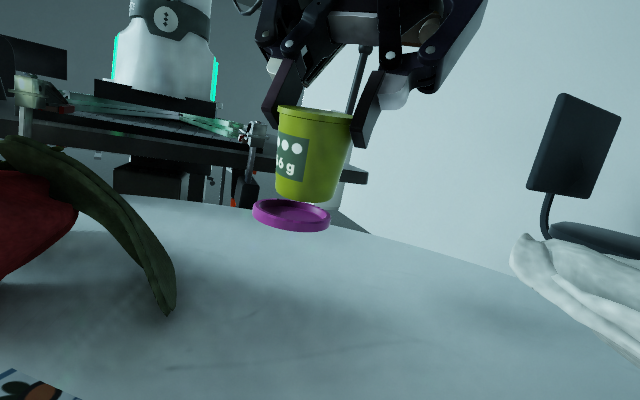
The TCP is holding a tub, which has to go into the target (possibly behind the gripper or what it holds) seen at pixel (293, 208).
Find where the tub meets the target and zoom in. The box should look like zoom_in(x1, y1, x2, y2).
zoom_in(170, 90, 370, 290)
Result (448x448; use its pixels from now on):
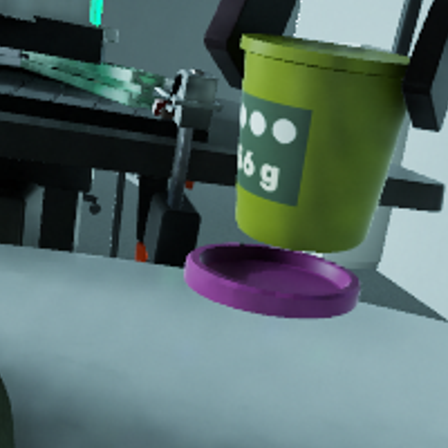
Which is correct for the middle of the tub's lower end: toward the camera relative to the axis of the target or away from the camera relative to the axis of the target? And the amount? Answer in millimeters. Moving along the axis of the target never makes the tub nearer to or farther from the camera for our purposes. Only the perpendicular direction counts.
Unclear from this view: somewhere between 3.0 mm toward and 8.0 mm away. I'd look again from closer, or from another side.
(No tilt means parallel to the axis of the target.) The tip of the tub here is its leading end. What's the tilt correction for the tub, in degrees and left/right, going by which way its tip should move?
2° left
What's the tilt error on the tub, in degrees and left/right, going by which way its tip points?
2° right
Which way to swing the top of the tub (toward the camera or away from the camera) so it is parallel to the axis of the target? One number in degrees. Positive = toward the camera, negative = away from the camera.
-7
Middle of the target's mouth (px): (276, 266)
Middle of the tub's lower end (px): (301, 228)
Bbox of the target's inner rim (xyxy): [202, 245, 348, 291]
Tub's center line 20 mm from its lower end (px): (311, 159)
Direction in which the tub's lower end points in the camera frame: [-0.15, 0.93, 0.34]
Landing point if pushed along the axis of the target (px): (294, 270)
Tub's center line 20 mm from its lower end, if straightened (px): (314, 158)
